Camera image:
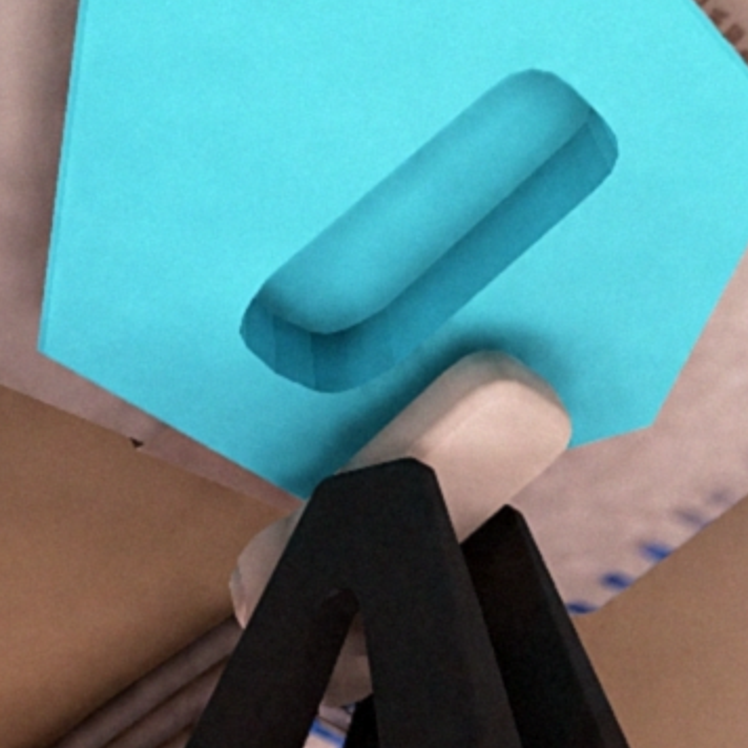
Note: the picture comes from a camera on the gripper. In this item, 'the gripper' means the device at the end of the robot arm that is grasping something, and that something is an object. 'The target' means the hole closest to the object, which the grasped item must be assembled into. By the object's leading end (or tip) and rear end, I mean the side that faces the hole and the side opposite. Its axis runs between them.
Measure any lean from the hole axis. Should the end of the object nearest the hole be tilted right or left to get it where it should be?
right
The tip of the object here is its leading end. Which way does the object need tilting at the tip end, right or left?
Right
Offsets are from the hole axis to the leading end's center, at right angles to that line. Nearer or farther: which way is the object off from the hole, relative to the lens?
Farther
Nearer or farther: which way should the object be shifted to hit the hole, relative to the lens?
Nearer
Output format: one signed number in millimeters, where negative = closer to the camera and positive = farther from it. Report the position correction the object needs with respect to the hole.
-30
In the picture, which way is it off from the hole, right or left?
left
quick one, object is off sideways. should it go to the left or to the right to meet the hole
to the right
